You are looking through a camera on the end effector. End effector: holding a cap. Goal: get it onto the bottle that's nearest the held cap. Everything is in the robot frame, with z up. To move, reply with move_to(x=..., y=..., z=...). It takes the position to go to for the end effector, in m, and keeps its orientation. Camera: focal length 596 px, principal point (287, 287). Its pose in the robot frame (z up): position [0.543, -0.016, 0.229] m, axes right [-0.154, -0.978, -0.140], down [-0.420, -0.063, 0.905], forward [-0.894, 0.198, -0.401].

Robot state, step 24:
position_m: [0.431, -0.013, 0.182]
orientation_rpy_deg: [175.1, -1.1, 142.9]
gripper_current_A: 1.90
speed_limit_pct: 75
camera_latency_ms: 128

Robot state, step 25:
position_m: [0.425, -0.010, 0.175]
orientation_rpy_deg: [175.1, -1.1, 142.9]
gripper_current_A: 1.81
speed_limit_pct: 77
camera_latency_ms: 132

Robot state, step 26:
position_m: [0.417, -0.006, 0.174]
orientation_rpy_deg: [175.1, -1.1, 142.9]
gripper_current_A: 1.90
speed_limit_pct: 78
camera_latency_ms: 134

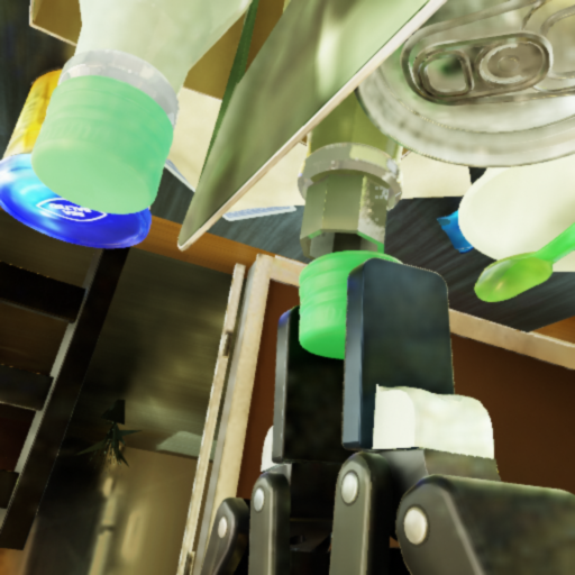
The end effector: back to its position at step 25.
move_to(x=0.425, y=-0.010, z=0.175)
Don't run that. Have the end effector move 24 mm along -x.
move_to(x=0.393, y=-0.006, z=0.174)
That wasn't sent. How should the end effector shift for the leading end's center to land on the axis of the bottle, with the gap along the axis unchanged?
move_to(x=0.420, y=-0.003, z=0.174)
